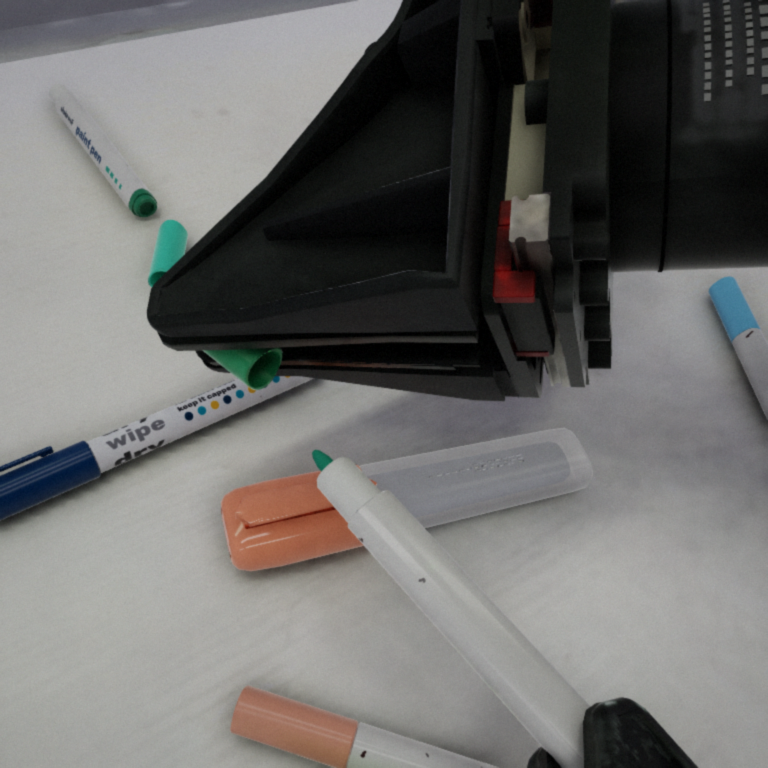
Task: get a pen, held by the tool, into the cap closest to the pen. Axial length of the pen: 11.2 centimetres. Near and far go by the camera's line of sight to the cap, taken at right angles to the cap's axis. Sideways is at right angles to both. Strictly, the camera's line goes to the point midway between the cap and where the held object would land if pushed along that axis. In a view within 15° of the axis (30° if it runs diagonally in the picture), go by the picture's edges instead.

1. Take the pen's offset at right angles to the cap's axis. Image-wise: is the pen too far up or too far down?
Too far down
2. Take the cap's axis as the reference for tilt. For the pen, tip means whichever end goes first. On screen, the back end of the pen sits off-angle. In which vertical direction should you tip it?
Up
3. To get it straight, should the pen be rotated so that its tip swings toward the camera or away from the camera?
Away from the camera
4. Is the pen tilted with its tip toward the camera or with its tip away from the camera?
It's tilted 5° with its tip toward the camera.
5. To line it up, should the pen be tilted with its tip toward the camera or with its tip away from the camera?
Tilt it 5° with its tip away from the camera.
